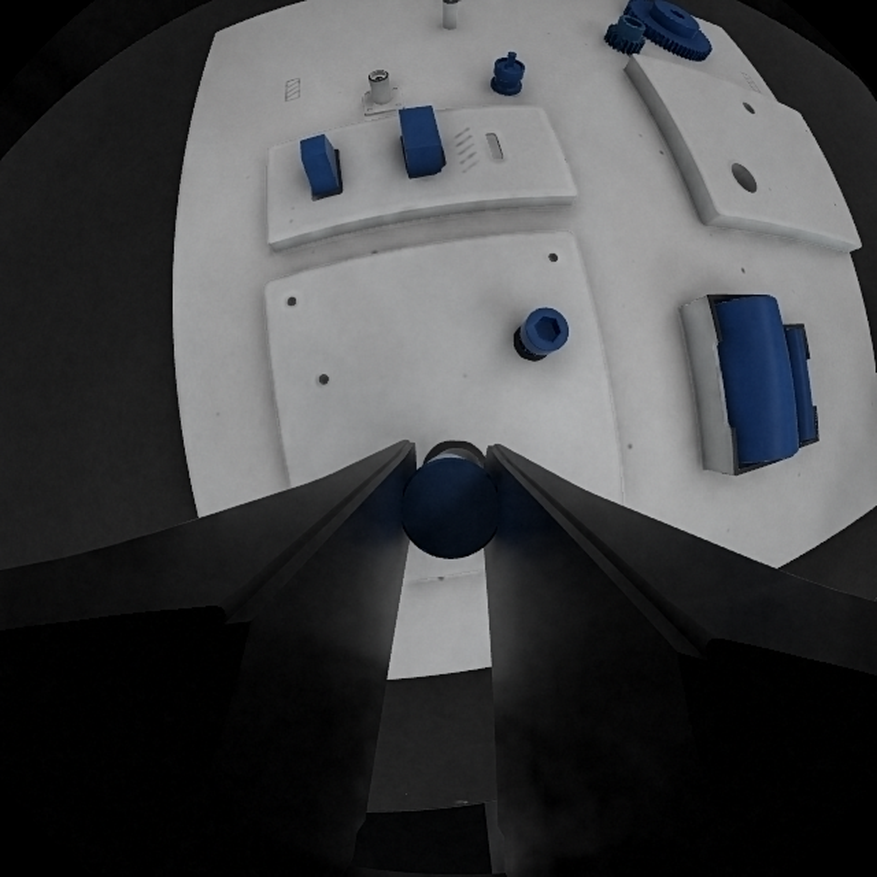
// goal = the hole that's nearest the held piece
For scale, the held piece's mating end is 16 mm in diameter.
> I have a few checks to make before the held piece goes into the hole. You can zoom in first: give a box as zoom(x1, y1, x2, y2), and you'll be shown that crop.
zoom(390, 390, 570, 570)
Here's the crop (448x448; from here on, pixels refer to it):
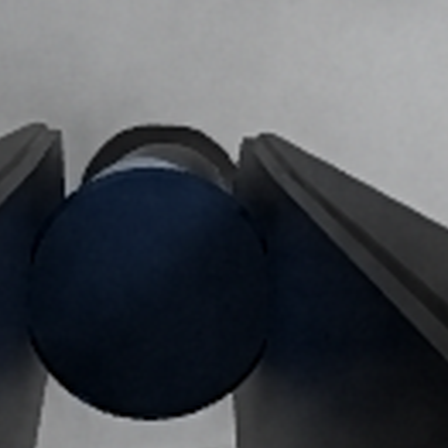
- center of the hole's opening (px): (163,210)
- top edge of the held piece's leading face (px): (143,157)
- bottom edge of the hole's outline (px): (163,277)
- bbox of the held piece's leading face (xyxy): [73, 158, 214, 297]
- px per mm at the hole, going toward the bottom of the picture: 7.8
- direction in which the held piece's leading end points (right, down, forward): [0.02, 0.03, 1.00]
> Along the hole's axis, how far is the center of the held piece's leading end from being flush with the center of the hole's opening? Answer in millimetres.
Can't tell exactly when looking along the axis: roughly 9 to 22 mm. A side view would settle it.
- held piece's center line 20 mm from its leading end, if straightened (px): (148,262)
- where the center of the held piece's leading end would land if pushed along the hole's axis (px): (141,212)
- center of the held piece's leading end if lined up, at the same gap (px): (168,226)
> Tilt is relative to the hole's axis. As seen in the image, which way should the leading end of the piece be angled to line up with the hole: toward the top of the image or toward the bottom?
top
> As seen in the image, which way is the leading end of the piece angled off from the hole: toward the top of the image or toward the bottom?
bottom
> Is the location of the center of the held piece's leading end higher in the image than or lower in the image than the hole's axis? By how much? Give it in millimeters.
0.2 mm lower
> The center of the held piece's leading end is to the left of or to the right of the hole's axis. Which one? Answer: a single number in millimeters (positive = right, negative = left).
-2.8
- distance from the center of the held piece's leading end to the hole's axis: 2.8 mm
